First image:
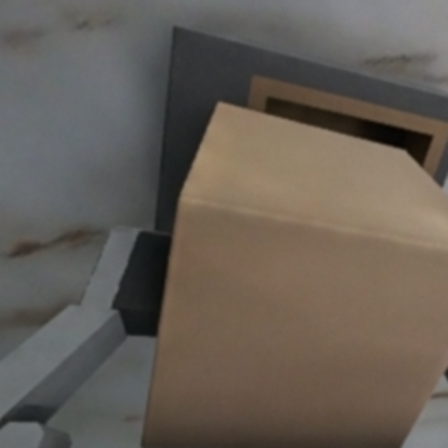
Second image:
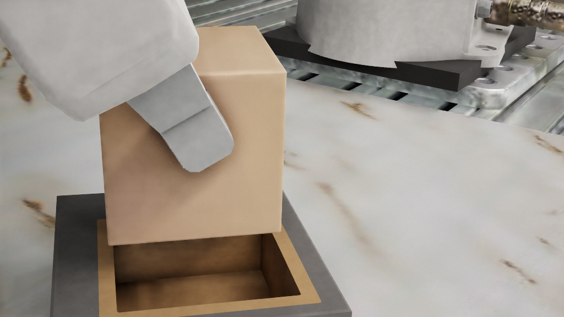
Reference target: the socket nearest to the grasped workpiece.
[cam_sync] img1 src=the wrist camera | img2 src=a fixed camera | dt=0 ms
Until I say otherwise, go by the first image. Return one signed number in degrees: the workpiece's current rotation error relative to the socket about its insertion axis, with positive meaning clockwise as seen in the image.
2
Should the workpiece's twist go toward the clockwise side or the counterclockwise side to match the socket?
counterclockwise
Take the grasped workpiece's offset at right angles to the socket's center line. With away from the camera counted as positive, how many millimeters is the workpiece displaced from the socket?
-5.0 mm
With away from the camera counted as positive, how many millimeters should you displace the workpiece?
5.0 mm
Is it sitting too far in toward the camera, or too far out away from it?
Too far in toward the camera
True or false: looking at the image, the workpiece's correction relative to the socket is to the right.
True
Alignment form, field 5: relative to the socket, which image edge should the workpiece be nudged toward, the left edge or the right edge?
Right edge
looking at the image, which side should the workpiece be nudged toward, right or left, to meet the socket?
right
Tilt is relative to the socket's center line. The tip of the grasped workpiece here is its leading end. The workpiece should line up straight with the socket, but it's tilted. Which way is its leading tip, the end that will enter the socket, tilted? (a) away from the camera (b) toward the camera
b
